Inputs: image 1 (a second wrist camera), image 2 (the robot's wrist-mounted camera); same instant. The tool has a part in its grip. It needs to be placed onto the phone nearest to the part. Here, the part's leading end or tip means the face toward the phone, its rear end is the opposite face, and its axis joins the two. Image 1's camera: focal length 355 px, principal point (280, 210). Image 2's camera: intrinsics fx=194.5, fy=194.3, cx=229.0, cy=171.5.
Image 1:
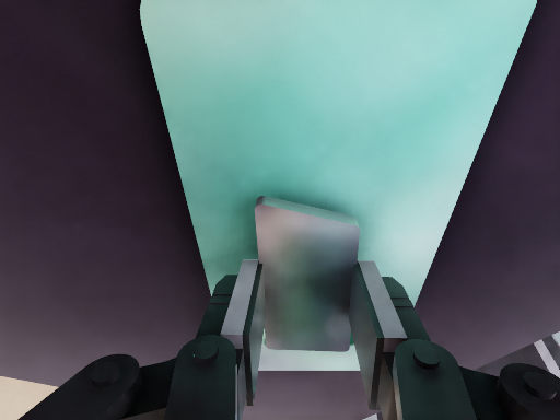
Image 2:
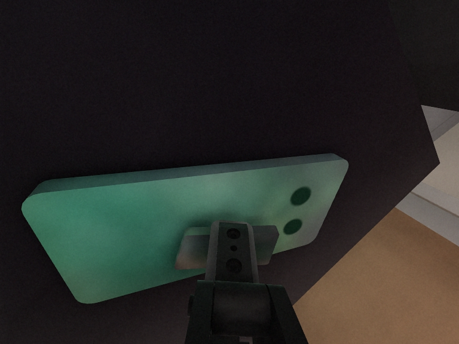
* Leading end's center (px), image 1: (306, 275)
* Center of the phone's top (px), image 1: (317, 262)
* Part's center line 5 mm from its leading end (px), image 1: (307, 285)
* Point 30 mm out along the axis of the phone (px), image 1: (326, 343)
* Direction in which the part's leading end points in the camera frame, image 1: [0.03, -0.47, 0.88]
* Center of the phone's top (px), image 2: (225, 228)
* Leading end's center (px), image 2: (224, 243)
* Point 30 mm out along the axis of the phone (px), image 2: (244, 270)
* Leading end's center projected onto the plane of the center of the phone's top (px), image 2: (220, 234)
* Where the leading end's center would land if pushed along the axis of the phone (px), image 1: (305, 257)
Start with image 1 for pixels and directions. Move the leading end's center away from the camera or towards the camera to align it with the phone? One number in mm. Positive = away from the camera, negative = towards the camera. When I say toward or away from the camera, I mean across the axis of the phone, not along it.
+3.4
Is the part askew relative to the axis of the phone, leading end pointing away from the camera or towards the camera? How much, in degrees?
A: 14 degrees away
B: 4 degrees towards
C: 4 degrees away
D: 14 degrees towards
A
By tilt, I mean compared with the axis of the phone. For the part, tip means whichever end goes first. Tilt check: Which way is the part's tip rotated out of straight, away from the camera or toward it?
The tip is rotated 14° away from the camera.
